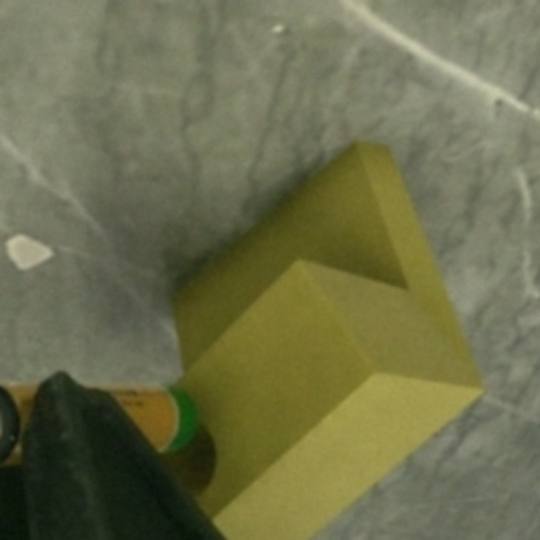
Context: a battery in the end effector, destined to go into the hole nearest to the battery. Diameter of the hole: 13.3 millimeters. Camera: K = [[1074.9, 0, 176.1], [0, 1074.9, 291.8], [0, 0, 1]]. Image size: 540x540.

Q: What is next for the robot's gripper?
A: Swing the battery's back end 4 degrees up in the image and 9 degrees away from the camera, pivoting on its leading end. Shift the battery 6.3 mm down in the image. Then slide it straight in.
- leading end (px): (173, 417)
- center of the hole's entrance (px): (182, 458)
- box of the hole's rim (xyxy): [149, 415, 216, 502]
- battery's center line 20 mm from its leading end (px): (98, 420)
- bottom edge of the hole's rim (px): (179, 502)
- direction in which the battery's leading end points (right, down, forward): [0.52, 0.08, 0.85]
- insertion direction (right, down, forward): [0.64, 0.14, 0.76]
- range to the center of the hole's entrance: 16.7 cm
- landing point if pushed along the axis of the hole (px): (183, 417)
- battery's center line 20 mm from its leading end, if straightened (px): (82, 409)
